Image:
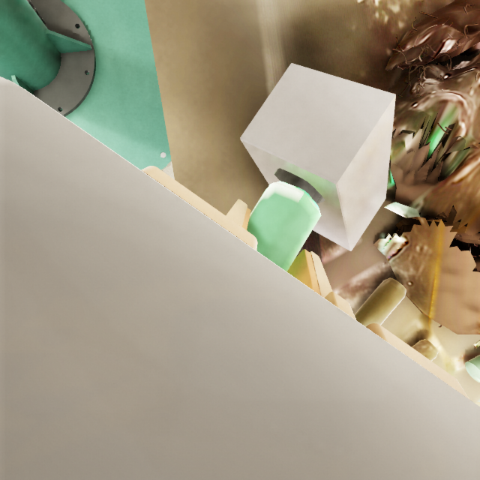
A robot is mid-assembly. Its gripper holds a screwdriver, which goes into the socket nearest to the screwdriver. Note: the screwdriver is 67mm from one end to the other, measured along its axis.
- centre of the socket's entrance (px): x=298, y=186
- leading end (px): x=296, y=196
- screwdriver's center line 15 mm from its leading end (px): x=276, y=227
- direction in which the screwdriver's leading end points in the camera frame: [0.53, -0.82, 0.23]
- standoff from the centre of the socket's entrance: 6.2 mm
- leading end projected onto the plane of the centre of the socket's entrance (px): x=305, y=183
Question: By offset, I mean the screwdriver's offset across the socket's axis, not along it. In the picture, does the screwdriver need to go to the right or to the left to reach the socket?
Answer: It needs to go to the left.
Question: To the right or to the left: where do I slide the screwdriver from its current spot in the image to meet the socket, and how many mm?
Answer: To the left, 1.4 mm
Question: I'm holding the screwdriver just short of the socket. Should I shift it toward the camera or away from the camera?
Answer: I should shift it away from the camera.
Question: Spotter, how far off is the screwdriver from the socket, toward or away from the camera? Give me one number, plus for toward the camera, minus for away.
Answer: +9.1 mm
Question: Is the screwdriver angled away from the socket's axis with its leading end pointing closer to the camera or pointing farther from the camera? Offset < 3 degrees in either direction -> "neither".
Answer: farther
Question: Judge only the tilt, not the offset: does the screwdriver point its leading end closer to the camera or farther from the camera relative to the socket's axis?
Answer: farther
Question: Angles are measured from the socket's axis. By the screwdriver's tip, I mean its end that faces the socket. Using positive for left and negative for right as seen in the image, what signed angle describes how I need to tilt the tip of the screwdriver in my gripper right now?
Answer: -2°
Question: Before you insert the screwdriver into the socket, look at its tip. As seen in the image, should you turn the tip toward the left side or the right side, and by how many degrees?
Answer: The right side, 2 degrees
